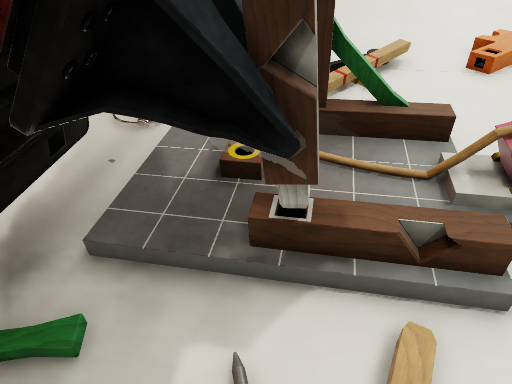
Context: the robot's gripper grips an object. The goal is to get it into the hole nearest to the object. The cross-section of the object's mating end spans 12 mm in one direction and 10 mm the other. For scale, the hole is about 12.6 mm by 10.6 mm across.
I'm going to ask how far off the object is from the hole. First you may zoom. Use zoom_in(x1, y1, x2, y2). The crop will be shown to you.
zoom_in(240, 140, 350, 250)
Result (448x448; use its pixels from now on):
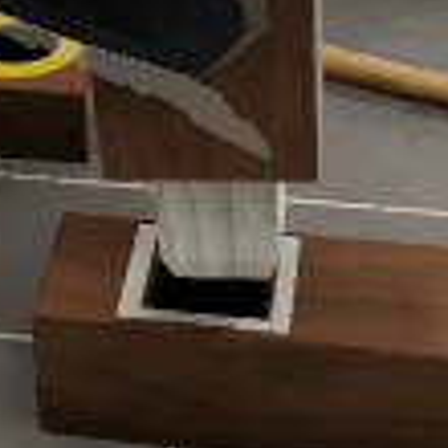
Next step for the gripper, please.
Tilt the object's top 4° right, pivoting on its lower end. Move the object 2 mm left and 4 mm away from the camera. Then guide it straight in.
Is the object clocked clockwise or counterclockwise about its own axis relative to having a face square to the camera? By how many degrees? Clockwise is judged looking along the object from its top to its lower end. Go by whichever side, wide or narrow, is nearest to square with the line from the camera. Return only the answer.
clockwise, 7°
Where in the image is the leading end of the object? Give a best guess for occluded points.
(225, 254)
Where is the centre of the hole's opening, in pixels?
(210, 275)
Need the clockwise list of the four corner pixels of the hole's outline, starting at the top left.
(157, 237), (277, 248), (267, 317), (141, 304)
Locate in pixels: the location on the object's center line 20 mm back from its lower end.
(214, 93)
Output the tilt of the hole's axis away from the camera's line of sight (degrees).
49°
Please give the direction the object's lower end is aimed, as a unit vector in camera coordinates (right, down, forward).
[0.12, 0.79, 0.61]
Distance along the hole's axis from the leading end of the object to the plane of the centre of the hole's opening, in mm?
6 mm
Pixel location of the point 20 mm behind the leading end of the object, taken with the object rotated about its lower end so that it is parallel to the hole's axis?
(230, 93)
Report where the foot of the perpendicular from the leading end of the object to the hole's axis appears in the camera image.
(211, 232)
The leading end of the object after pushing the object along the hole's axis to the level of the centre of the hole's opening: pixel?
(224, 298)
